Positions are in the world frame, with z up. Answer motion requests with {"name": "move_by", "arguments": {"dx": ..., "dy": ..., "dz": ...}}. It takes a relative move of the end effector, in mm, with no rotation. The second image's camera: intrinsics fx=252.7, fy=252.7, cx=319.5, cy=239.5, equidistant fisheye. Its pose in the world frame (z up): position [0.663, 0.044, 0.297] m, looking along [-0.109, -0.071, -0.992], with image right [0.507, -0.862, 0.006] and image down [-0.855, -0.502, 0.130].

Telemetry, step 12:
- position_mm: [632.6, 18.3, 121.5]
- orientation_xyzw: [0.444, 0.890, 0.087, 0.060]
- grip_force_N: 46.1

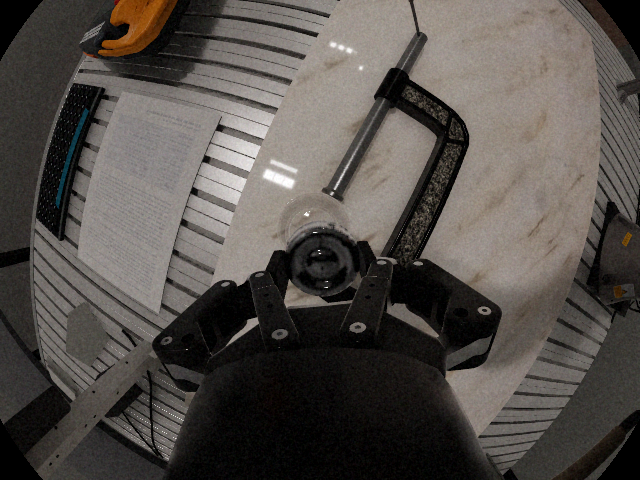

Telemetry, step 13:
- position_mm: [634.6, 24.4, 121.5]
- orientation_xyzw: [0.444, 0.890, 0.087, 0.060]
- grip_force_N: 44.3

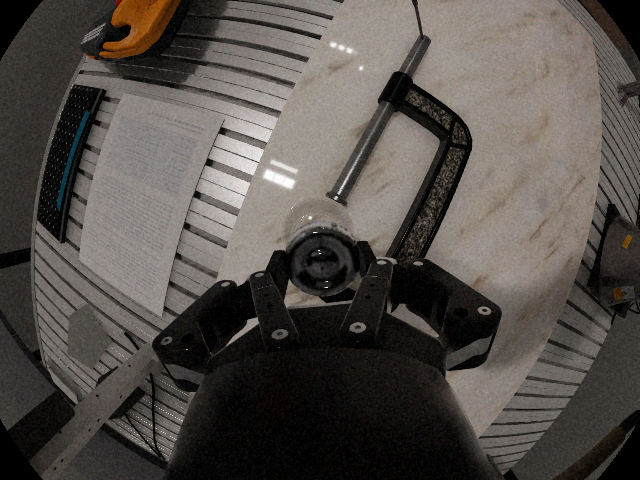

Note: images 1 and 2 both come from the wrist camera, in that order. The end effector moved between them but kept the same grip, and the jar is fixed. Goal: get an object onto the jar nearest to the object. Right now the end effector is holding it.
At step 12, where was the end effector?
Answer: [632.6, 18.3, 121.5]

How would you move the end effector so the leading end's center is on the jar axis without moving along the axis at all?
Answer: {"name": "move_by", "arguments": {"dx": 4.5, "dy": 6.6, "dz": 0.0}}
